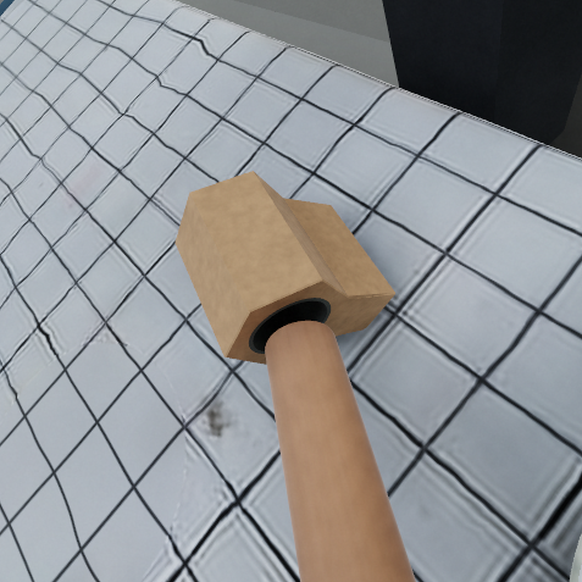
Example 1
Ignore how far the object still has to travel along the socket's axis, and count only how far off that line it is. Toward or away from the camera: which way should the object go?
Away from the camera

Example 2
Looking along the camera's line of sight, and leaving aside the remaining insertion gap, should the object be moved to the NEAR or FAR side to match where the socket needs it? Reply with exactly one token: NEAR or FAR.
FAR

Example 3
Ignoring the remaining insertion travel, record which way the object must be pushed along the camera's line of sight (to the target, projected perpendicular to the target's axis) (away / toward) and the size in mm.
Away, 2.2 mm

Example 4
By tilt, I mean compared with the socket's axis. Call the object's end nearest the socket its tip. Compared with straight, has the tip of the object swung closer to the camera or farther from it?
farther

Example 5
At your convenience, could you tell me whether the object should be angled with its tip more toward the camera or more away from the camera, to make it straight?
Toward

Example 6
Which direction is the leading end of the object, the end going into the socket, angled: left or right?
right
